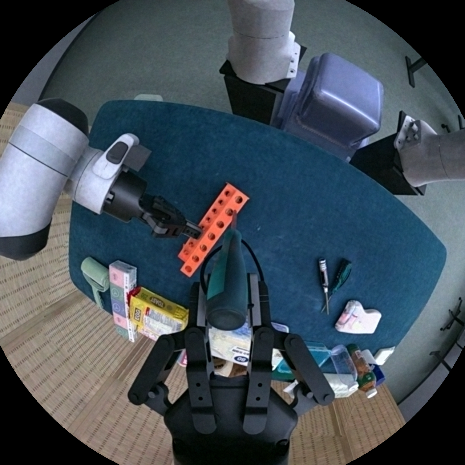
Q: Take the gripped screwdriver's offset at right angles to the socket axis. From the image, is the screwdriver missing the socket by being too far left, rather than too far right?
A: Yes
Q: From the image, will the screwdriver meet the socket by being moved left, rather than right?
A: No
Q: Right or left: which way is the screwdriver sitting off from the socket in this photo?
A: left
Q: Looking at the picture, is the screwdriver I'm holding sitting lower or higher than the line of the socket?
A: lower
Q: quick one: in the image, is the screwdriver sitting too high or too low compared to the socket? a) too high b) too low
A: b
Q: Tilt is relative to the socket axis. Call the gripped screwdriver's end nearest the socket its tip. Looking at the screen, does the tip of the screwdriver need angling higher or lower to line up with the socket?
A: Lower
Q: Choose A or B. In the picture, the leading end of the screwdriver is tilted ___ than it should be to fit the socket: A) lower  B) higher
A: B
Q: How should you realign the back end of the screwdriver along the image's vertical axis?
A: Tilt it up
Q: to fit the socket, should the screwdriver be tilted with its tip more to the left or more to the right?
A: right
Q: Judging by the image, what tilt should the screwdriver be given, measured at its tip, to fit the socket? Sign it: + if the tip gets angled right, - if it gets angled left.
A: 4°
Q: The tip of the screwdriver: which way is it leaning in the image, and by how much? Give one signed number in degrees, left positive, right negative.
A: 4°
